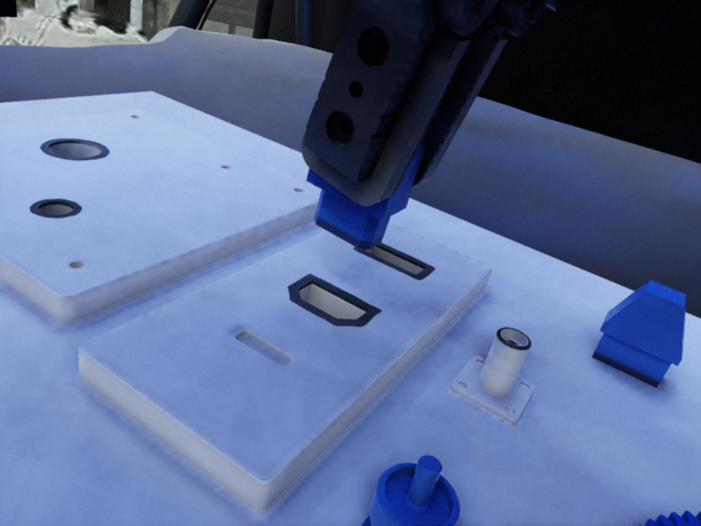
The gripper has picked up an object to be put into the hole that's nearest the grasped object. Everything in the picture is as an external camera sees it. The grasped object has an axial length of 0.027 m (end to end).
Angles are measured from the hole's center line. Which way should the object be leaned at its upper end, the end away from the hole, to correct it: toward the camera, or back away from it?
Back away from it
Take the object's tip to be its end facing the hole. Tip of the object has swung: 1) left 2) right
1
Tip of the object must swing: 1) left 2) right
2
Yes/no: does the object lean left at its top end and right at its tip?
no
